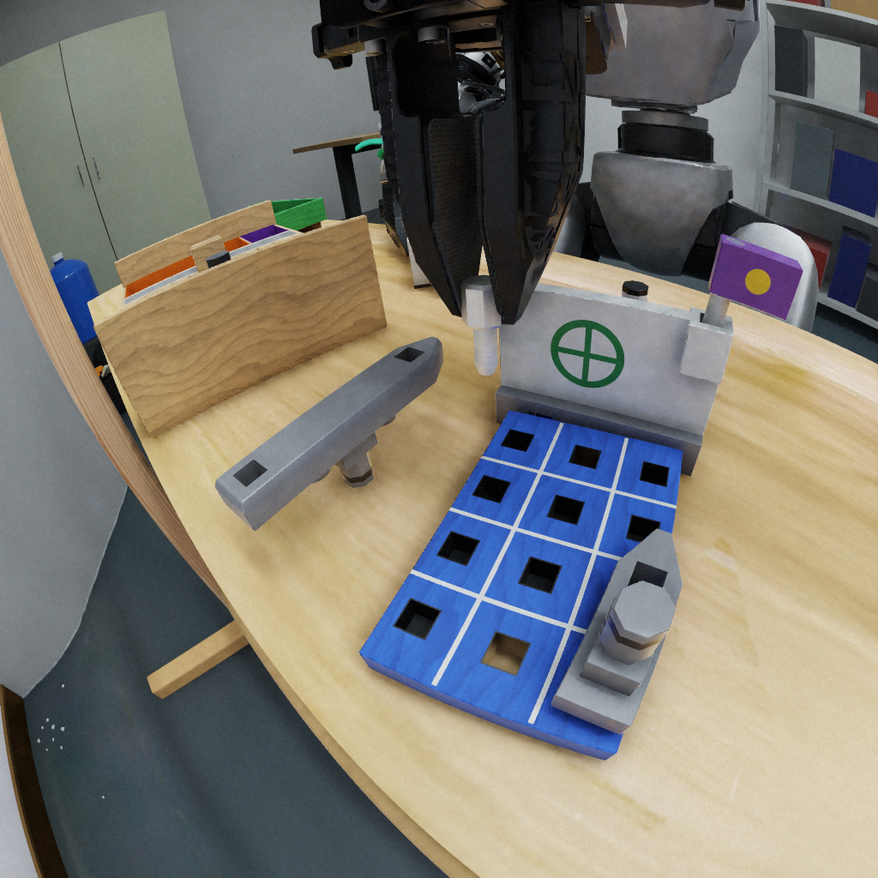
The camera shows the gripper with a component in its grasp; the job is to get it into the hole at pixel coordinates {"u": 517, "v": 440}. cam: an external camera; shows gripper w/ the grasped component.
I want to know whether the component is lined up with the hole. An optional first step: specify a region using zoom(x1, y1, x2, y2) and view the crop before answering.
zoom(290, 190, 580, 480)
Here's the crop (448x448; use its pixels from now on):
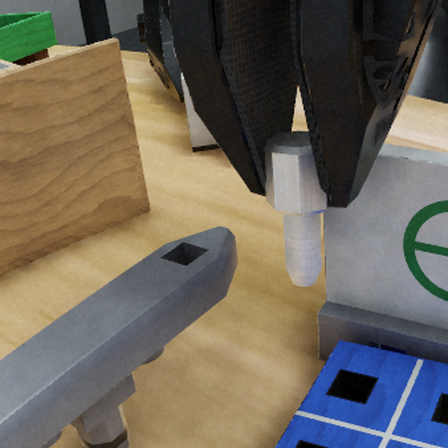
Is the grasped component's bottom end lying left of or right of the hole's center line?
Left
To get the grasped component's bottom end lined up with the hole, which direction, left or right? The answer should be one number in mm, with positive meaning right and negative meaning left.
9
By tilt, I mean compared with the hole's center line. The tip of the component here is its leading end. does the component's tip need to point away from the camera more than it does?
yes
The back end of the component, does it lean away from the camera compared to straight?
Yes
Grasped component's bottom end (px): (304, 282)
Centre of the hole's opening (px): (352, 386)
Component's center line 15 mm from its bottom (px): (301, 205)
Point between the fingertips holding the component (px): (303, 198)
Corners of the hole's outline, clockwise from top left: (341, 370), (376, 378), (364, 403), (327, 394)
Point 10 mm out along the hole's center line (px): (352, 347)
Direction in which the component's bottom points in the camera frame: [0.08, 0.80, 0.59]
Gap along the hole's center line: 26 mm
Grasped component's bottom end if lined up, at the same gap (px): (352, 278)
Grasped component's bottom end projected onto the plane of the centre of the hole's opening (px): (309, 389)
